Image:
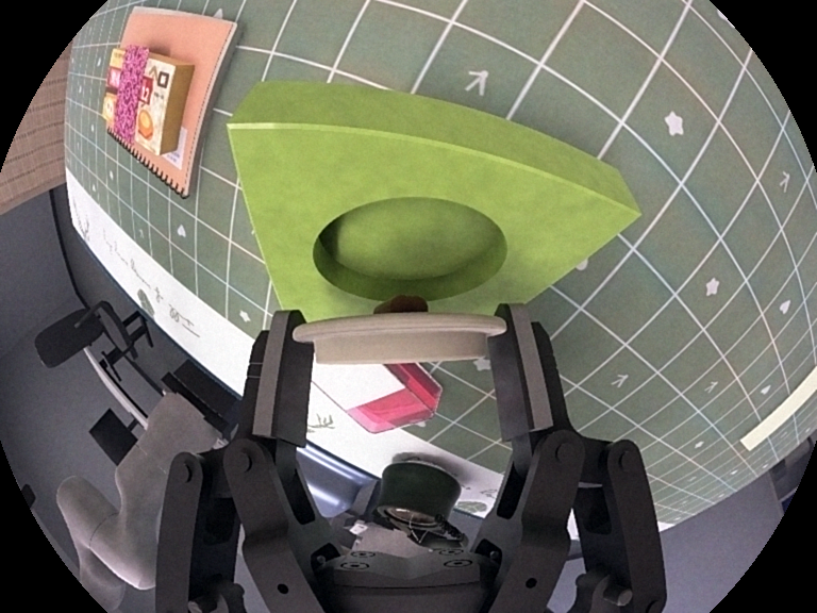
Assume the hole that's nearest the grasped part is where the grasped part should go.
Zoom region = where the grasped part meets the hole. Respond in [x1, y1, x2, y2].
[120, 10, 580, 470]
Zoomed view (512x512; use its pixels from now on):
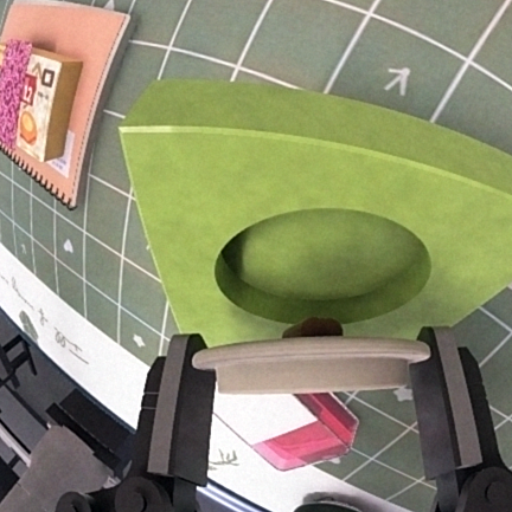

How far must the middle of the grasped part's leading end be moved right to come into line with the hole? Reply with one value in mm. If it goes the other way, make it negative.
+4.0

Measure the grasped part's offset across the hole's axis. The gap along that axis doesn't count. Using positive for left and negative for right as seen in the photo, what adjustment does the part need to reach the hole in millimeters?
-4.0 mm

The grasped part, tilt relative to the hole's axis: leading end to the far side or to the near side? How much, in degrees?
Near side, 12 degrees
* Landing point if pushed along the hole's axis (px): [309, 278]

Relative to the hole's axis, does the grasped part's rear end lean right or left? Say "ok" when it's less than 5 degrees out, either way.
ok
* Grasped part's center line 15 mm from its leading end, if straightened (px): [311, 378]
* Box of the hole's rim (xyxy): [214, 208, 431, 325]
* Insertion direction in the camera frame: [-0.03, -0.92, 0.38]
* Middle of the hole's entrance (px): [323, 283]

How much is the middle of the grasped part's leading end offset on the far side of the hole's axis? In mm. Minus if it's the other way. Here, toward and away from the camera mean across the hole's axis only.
-3.0
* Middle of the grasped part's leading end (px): [310, 322]
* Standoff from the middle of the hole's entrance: 13.9 mm
